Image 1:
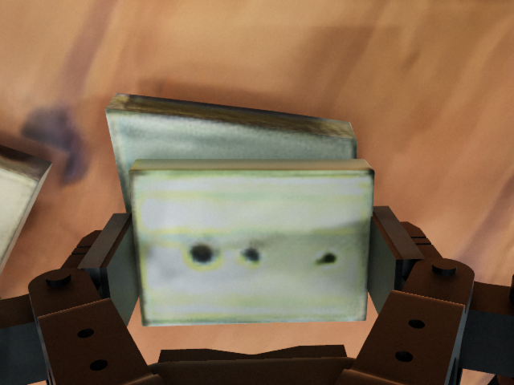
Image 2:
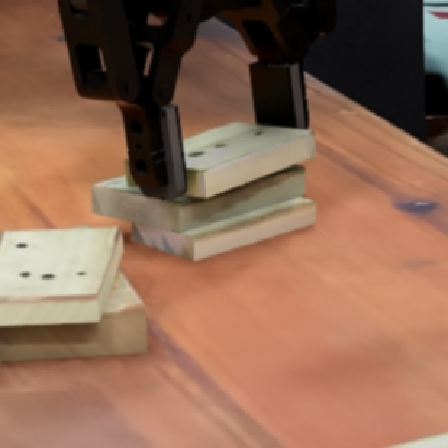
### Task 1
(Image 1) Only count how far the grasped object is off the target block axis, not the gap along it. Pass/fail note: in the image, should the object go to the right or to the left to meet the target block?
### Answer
To the left
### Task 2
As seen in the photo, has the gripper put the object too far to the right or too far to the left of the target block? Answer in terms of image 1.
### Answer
It has put it too far to the right.
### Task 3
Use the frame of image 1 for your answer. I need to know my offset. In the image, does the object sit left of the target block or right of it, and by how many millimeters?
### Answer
Right of it, 3 mm
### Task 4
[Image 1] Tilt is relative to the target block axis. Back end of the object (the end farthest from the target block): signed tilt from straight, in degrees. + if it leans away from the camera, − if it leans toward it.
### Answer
-4°
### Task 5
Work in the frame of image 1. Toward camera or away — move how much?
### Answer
10 mm toward the camera.
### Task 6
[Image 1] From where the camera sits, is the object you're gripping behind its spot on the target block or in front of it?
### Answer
Behind
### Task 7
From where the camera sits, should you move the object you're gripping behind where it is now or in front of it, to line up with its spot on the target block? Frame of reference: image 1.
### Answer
In front
